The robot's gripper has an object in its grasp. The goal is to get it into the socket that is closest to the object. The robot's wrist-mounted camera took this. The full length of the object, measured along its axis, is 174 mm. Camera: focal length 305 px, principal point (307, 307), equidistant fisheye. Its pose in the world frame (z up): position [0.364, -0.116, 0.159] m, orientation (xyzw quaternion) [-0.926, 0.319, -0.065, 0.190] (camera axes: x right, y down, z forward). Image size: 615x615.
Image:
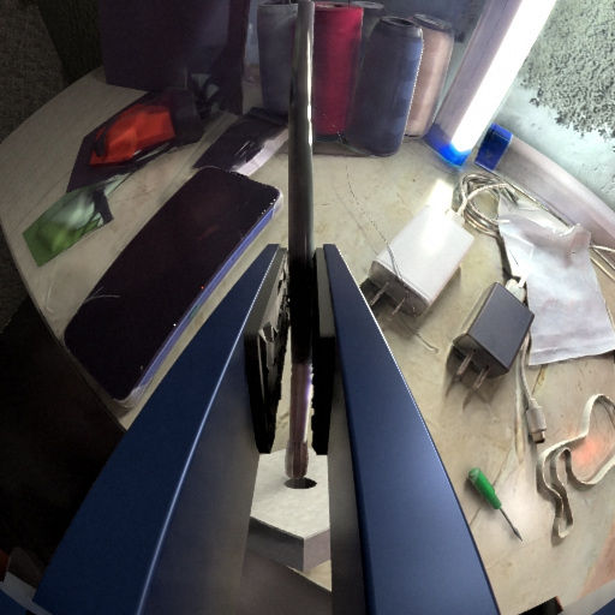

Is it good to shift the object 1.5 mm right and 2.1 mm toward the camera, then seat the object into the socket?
No. Swing the object's tail end 3° away from the camera, pivoting on its leading end. Then make that move, and slide it straight in.

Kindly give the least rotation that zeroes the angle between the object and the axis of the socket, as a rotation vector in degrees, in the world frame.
[-2, 2, 0]

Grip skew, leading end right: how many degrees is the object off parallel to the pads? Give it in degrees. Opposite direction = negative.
-1

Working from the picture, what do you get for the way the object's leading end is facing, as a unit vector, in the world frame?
[-0.54, -0.65, -0.53]
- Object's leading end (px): (296, 477)
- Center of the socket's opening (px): (300, 483)
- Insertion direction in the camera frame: [-0.02, 0.99, 0.10]
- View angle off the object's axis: 49°
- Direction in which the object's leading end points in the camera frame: [-0.02, 0.99, 0.15]
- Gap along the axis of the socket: 1.0 mm
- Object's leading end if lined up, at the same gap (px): (300, 481)
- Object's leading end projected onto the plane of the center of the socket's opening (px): (296, 479)
